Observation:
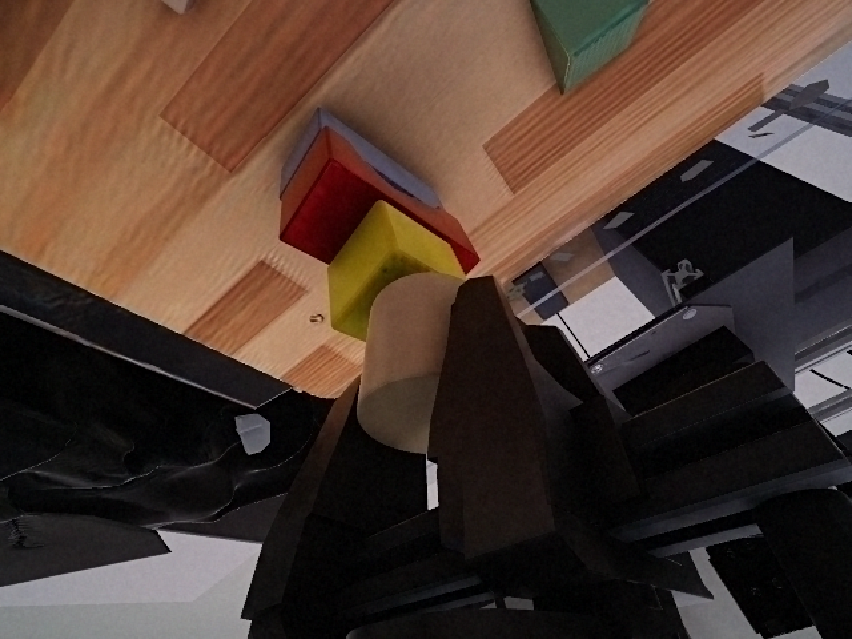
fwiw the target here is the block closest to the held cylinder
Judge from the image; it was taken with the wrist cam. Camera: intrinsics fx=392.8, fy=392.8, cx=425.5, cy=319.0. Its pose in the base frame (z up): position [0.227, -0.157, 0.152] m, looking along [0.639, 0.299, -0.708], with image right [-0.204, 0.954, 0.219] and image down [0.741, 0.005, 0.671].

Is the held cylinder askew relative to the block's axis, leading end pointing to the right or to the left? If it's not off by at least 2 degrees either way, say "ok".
right

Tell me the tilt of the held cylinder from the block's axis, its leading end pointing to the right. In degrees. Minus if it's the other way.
12

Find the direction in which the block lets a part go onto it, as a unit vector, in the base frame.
[0.00, 0.00, -1.00]

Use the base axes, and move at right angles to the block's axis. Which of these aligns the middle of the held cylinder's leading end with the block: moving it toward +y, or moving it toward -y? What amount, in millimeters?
4 mm -y

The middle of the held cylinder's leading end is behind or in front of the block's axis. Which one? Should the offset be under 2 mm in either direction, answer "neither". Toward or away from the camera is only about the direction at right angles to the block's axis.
in front

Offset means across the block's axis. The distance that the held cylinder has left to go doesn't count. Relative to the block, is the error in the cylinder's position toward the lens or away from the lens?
Toward the lens

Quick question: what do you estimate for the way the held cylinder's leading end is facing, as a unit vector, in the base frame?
[-0.05, 0.21, -0.98]

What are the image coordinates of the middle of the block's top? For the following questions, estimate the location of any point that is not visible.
(405, 315)

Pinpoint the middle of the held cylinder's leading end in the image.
(429, 318)

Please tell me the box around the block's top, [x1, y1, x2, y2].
[329, 252, 478, 363]

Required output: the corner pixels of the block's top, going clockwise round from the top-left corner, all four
(393, 252), (478, 300), (414, 363), (329, 332)

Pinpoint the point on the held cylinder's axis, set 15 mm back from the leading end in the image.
(430, 364)

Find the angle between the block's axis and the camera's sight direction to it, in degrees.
44

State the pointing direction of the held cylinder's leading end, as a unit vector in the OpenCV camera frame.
[-0.01, -0.69, 0.73]

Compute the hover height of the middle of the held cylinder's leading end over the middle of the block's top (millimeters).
7

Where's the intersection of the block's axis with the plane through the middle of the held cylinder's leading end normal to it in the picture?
(410, 334)

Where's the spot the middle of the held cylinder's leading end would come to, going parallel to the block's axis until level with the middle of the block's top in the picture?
(423, 299)
